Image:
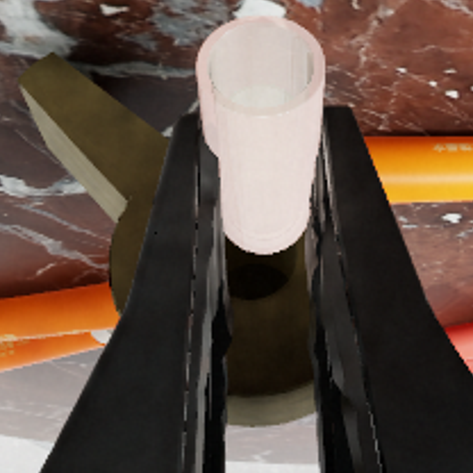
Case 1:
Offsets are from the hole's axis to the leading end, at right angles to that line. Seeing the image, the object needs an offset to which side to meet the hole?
The left
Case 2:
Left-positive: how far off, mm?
-3 mm
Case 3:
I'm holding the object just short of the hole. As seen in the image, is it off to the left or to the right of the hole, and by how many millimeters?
To the right, 3 mm
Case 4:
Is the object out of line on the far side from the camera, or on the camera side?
On the far side from the camera, 1 mm.
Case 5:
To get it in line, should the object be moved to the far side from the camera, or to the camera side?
To the camera side, 1 mm.
